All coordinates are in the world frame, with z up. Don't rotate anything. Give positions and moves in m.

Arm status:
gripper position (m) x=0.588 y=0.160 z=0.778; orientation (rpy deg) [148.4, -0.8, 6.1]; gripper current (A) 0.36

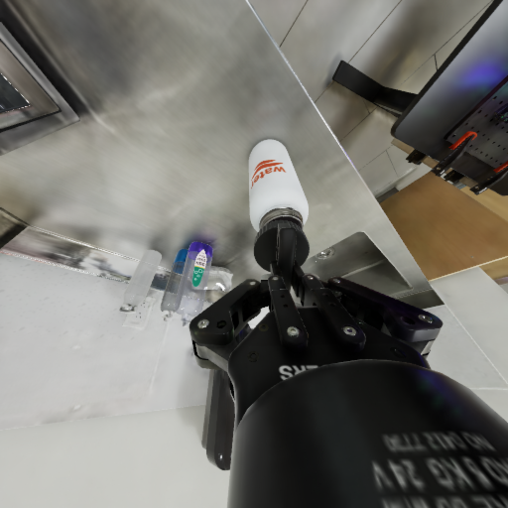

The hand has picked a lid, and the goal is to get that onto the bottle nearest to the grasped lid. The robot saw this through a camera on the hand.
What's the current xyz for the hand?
x=0.588 y=0.160 z=0.778
